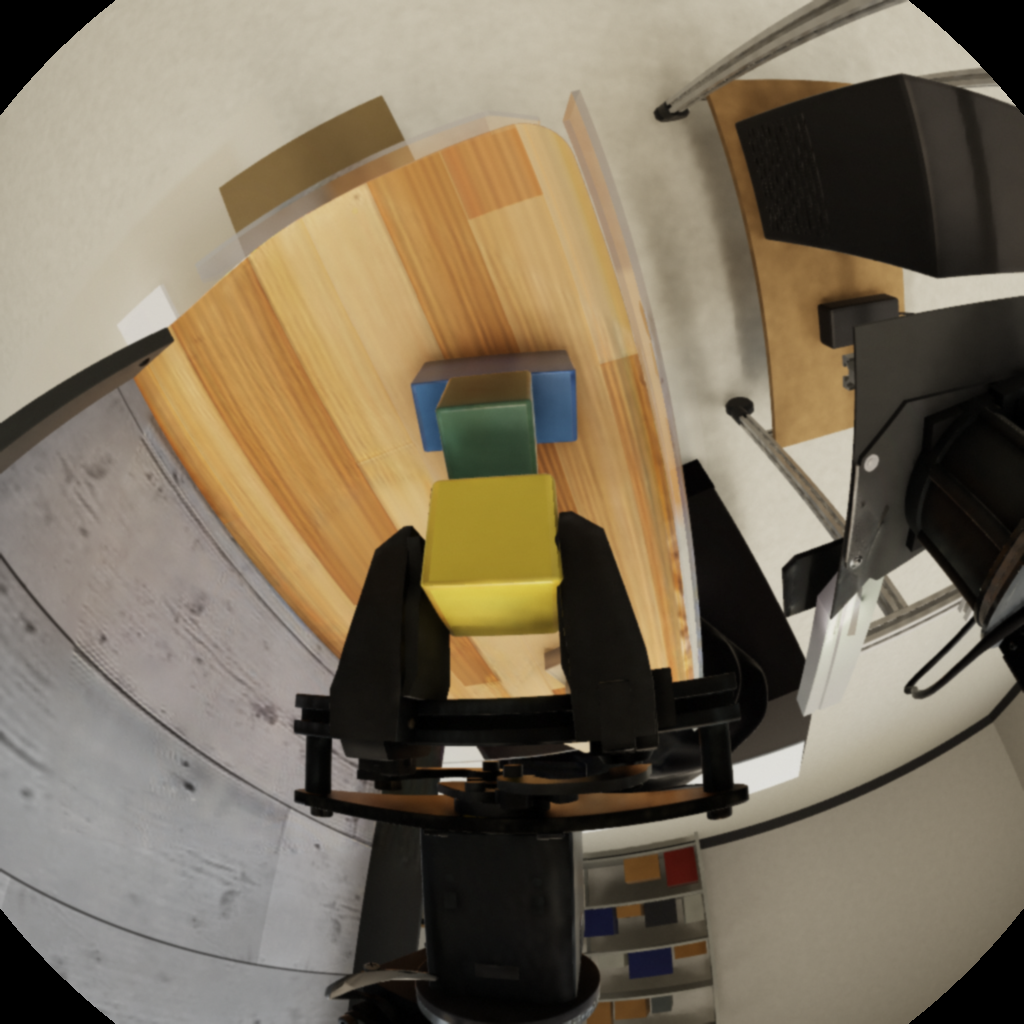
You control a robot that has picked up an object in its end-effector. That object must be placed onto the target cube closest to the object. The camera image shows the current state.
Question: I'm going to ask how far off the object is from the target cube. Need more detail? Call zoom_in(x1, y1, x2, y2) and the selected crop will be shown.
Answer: zoom_in(290, 370, 640, 720)
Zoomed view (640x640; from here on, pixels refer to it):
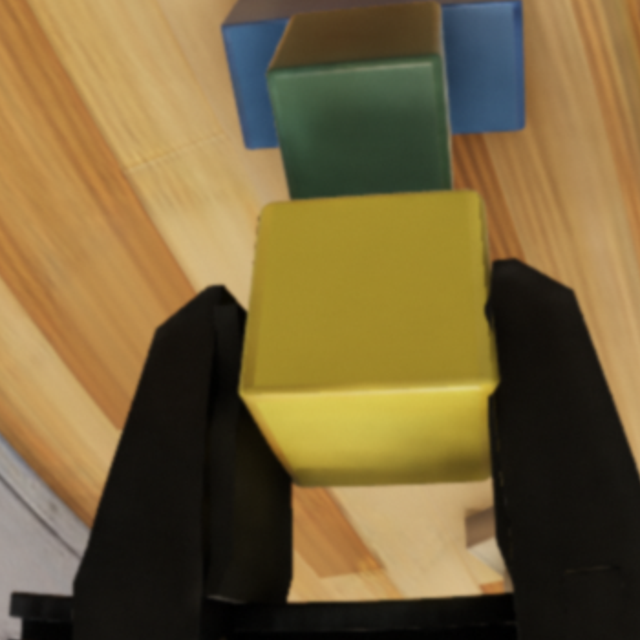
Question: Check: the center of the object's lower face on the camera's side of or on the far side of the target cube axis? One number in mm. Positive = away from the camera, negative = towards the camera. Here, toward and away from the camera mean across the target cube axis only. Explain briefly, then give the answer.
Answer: Leading end at (381, 259), target cube at (362, 145)
Gap along the axis ≈ 27.0 mm
Pushed straight on, it lands at (388, 167)
Its miss has a component of 19.0 px away from the camera
Scale that way ≈ 5.13 px/mm
Offset = 19.0 / 5.13 = 3.7 mm
Final answer: +3.7
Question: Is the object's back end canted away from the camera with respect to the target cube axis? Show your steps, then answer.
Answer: Leading end at (381, 259)
20 mm back along its center line: (380, 383)
If it were straight, that would be at (374, 353)
The difference has a component of 34.5 px away from the camera
At about 5.66 px/mm, that's 34.5 / 5.66 = 6.1 mm
Its back end leans asin(6.1 / 20) = 18° that way, so its leading end points towards the camera
Final answer: Yes
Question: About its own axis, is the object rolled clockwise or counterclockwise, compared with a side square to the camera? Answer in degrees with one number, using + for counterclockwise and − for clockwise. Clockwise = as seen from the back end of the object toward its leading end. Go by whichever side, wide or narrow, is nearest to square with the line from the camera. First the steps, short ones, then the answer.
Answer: Across its leading end, its midline runs from (280, 265) to (484, 253)
Square to the camera, that would run from (278, 258) to (484, 260)
So it's rolled about 7° counterclockwise
Final answer: +7
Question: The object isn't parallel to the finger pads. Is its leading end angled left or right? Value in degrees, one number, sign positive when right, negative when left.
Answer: 0
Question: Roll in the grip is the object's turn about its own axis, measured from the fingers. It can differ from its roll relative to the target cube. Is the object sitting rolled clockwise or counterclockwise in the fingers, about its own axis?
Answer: Clockwise
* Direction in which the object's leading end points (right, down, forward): [-0.01, -0.81, 0.59]
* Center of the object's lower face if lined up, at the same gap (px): (349, 234)
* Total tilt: 18 degrees
